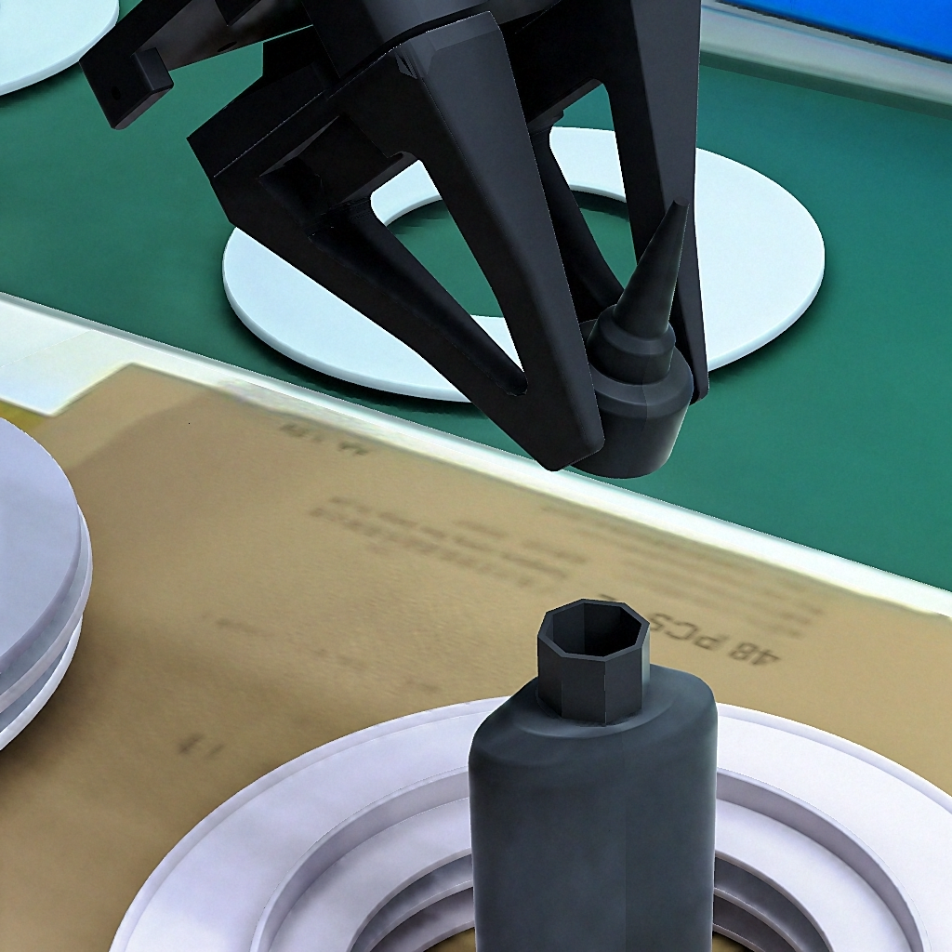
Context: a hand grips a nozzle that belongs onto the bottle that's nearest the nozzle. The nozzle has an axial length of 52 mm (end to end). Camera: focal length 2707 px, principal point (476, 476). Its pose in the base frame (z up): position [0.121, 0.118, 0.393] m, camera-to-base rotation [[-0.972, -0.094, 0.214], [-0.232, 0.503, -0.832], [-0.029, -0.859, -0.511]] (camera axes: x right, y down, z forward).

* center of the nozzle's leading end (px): (601, 430)
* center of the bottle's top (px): (593, 629)
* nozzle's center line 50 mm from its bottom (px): (678, 210)
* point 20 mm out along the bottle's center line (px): (593, 537)
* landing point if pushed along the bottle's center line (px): (602, 604)
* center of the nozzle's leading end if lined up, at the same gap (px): (592, 453)

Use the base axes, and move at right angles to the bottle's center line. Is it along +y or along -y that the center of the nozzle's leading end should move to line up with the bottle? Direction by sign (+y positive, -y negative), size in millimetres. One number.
+8

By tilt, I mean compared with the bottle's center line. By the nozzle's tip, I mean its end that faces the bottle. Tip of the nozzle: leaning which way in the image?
Left

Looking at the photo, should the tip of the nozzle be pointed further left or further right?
It should be pointed further right.

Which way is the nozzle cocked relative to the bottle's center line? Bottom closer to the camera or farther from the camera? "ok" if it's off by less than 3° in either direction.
farther

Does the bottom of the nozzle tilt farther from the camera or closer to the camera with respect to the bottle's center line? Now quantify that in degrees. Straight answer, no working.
farther, 11°

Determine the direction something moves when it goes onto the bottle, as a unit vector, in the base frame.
[0.00, 0.00, -1.00]

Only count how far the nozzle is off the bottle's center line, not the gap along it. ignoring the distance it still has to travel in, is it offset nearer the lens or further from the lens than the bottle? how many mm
further from the lens, 8 mm

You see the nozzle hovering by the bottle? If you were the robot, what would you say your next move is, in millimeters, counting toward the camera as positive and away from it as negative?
+8 mm

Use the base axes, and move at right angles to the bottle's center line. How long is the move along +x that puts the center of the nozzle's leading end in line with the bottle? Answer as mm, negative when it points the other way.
0

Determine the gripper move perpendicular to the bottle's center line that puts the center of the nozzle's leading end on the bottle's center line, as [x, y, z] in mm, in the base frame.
[0.0, 8.4, 0.0]
